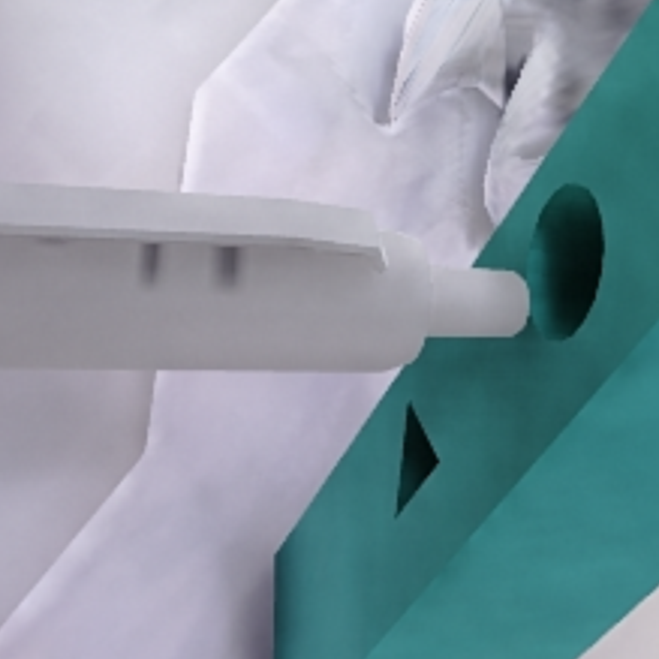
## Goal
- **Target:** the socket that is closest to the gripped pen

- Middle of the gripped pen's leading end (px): (518, 303)
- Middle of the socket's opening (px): (562, 260)
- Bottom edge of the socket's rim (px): (551, 341)
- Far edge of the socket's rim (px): (527, 256)

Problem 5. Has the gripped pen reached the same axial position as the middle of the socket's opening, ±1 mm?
Yes
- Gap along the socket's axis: 1 mm
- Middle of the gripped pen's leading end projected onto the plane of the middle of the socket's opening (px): (525, 305)

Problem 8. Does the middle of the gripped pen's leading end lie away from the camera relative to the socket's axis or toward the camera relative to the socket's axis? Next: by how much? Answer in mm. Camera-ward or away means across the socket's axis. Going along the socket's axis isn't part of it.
Away, 5 mm

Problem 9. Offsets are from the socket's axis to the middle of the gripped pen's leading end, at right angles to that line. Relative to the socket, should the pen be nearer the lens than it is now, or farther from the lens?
Nearer
